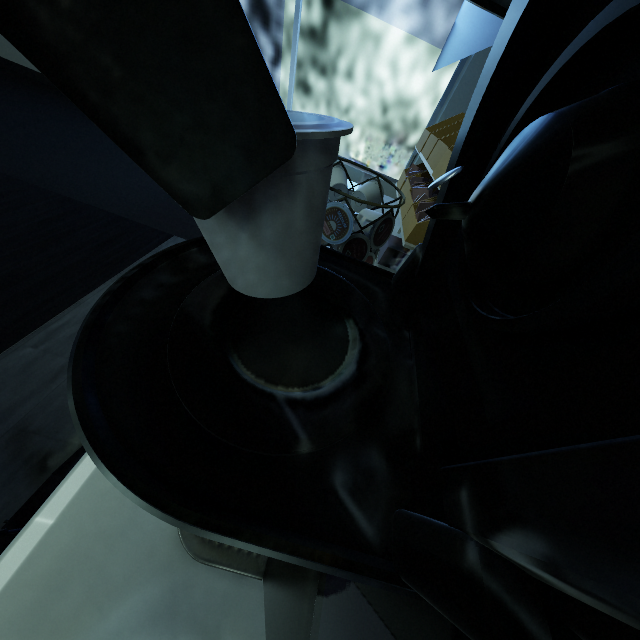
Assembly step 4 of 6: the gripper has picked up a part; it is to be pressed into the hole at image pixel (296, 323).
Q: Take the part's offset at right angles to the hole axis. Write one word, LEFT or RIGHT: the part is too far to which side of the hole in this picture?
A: LEFT
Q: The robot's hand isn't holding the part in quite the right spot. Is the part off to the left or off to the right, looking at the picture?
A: It's off to the left.
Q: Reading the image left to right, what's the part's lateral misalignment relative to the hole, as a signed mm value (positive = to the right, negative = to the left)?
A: -12.7 mm
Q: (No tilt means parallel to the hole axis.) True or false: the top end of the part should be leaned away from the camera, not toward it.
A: False
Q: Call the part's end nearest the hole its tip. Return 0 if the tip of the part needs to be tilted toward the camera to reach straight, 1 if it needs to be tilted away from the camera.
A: 1
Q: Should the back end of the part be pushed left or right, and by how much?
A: Right, 12°
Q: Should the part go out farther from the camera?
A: No
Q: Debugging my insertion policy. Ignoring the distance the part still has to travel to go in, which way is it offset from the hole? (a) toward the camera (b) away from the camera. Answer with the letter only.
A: b
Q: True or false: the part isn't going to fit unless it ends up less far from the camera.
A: True
